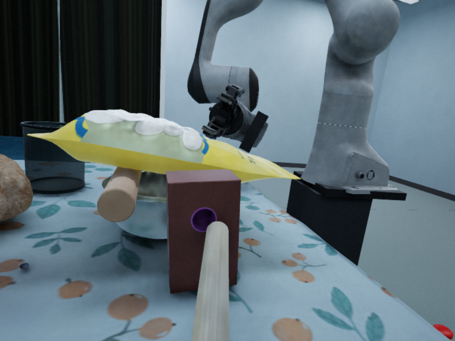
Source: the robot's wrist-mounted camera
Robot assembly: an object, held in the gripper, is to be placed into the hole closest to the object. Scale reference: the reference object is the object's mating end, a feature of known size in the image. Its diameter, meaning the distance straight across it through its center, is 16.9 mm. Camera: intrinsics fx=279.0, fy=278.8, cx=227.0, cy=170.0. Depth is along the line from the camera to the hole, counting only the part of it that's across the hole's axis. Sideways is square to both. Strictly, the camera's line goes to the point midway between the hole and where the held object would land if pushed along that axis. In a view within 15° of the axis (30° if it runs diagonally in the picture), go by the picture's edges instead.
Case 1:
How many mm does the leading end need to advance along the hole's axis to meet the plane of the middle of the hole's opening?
14 mm

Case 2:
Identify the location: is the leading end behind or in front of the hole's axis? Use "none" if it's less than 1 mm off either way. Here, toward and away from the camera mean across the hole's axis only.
behind

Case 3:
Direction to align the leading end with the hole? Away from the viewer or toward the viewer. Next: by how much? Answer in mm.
7 mm toward

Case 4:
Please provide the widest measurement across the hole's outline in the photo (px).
24

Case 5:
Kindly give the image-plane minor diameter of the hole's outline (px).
21

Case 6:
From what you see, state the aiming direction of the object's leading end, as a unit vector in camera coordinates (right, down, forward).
[0.00, -0.29, 0.96]

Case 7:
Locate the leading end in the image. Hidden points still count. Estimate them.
(217,230)

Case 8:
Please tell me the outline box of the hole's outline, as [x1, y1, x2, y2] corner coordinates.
[192, 208, 215, 230]

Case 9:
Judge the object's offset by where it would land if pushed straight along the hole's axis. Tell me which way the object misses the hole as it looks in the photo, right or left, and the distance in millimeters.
Right, 6 millimeters

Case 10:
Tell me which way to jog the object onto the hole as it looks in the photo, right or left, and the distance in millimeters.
Left, 6 millimeters

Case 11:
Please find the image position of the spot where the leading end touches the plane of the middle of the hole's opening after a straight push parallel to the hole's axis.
(213,223)

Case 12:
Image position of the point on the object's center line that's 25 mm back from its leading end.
(216,248)

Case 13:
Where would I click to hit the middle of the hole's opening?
(204,219)
